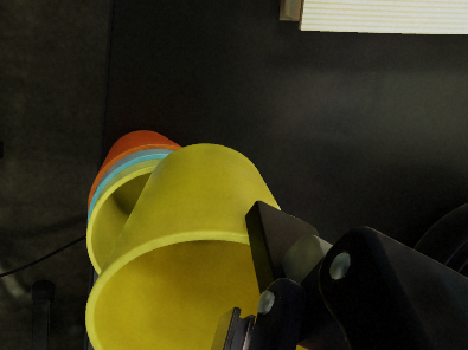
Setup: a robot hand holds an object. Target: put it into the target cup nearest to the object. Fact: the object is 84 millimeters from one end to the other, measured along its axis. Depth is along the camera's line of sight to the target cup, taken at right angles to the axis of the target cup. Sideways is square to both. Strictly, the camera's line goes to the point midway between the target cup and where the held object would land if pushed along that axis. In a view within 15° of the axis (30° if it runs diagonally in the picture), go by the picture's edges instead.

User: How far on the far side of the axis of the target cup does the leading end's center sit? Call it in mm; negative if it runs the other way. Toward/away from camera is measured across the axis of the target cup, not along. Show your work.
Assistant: Leading end at (205, 196), target cup at (165, 239)
Gap along the axis ≈ 9.1 mm
Pushed straight in, it lands at (201, 189)
Its miss has a component of 32.1 px toward the camera
Scale that way ≈ 1.78 px/mm
Offset = 32.1 / 1.78 = 18.0 mm
So: -18.0
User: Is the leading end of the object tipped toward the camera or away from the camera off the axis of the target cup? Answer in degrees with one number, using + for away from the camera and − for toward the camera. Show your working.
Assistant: If it were straight, the object would be seen about 25° from end-on
It's seen about 31° from end-on
Its back end leans 31 - 25 = 6° away from the camera, so its leading end points toward the camera
So: -6
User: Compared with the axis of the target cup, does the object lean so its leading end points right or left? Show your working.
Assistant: Leading end at (205, 196)
50 mm back along its center line: (206, 263)
If it were straight, that would be at (233, 245)
The difference has a component of 32.1 px left
At about 2.63 px/mm, that's 32.1 / 2.63 = 12.2 mm
Its back end leans asin(12.2 / 50) = 14° that way, so its leading end points right
So: right
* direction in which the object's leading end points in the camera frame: [0.01, -0.59, 0.81]
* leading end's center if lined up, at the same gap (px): (167, 247)
